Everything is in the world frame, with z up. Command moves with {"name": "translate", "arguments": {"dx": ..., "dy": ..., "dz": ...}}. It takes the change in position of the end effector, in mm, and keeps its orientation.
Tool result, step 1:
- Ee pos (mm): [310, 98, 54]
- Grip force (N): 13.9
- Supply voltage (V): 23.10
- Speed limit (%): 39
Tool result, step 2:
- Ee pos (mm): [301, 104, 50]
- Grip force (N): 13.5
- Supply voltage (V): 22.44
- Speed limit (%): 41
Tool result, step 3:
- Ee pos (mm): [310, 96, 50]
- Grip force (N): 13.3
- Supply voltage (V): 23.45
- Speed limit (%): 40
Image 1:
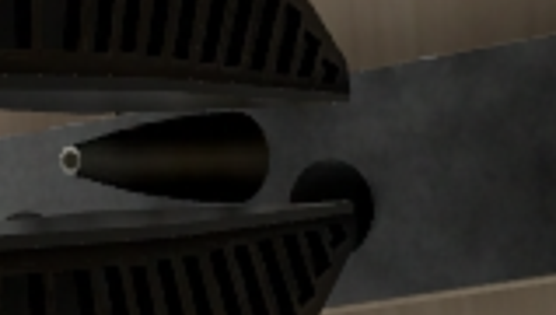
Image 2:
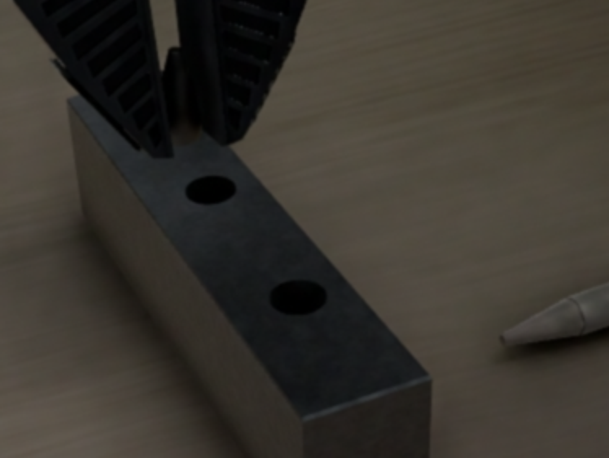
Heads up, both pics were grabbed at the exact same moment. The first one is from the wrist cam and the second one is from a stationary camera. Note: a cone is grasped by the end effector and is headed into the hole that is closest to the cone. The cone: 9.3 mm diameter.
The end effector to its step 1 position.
{"name": "translate", "arguments": {"dx": 0, "dy": 2, "dz": 4}}
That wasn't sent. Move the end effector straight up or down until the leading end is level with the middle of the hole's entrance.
{"name": "translate", "arguments": {"dx": 0, "dy": 0, "dz": -15}}
